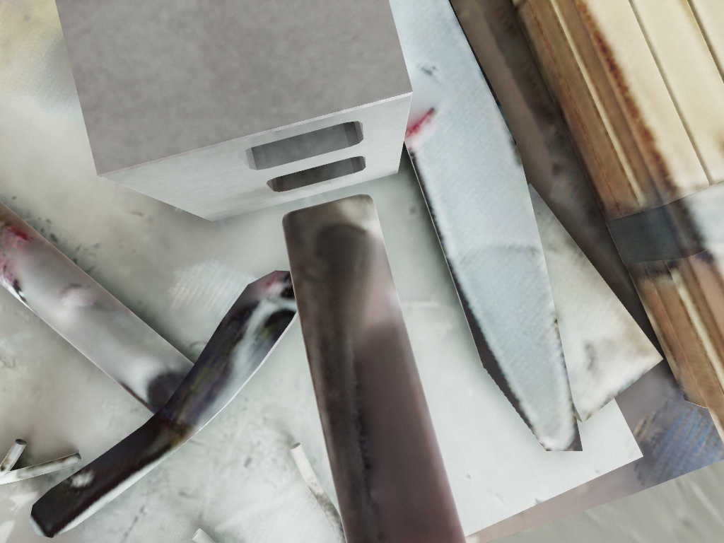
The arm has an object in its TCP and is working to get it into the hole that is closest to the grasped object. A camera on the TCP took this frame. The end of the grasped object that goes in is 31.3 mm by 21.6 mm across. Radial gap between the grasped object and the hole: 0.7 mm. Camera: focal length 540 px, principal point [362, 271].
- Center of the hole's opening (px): [317, 175]
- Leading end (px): [328, 213]
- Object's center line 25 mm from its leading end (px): [345, 282]
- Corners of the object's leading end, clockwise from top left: [278, 211], [370, 188], [372, 215], [290, 236]
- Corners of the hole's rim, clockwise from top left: [262, 180], [365, 153], [366, 170], [276, 193]
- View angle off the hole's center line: 77.0 degrees
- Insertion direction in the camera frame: [-0.25, -0.97, 0.04]
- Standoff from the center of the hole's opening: 13 mm
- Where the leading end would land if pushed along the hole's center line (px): [318, 176]
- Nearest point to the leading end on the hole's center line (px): [327, 212]
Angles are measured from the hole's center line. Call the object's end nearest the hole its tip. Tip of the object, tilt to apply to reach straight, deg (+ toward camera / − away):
17.0°
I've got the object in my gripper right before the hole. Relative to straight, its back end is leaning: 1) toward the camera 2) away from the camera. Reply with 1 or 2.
1
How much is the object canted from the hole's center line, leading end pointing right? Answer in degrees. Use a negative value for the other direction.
0.4
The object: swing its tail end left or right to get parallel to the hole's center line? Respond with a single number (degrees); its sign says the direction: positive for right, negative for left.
0.4
